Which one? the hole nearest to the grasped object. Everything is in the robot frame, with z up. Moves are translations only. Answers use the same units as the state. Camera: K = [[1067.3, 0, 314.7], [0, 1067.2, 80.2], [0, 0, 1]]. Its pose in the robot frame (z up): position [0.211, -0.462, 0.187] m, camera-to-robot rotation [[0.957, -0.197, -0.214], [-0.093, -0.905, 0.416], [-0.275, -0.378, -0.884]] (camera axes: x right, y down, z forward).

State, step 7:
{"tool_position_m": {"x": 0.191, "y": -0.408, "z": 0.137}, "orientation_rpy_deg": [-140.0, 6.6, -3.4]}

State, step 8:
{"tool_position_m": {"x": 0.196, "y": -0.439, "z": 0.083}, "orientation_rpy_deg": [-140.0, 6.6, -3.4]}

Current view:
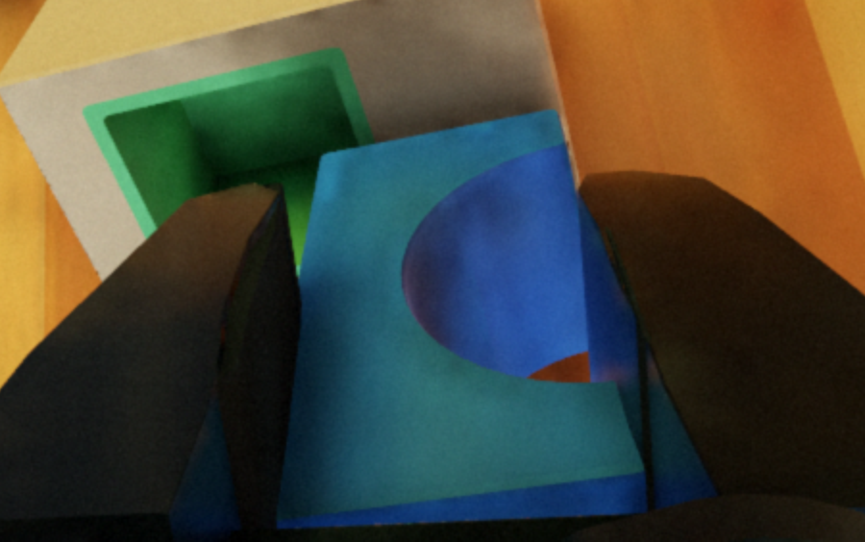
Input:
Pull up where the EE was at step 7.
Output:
{"x": 0.191, "y": -0.408, "z": 0.137}
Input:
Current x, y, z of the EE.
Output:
{"x": 0.196, "y": -0.439, "z": 0.083}
